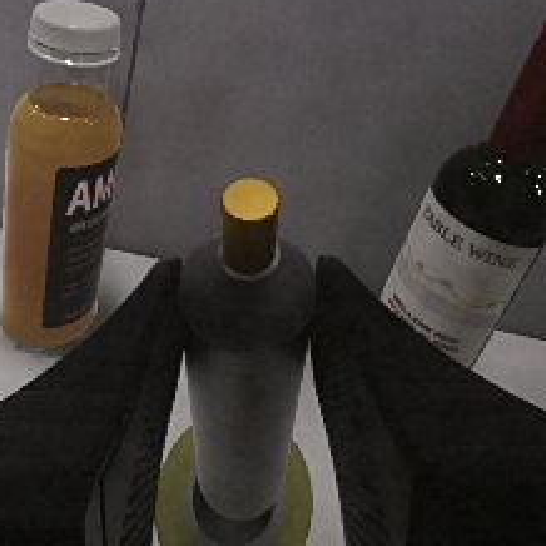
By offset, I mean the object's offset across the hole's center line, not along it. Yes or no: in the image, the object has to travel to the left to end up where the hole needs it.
Yes
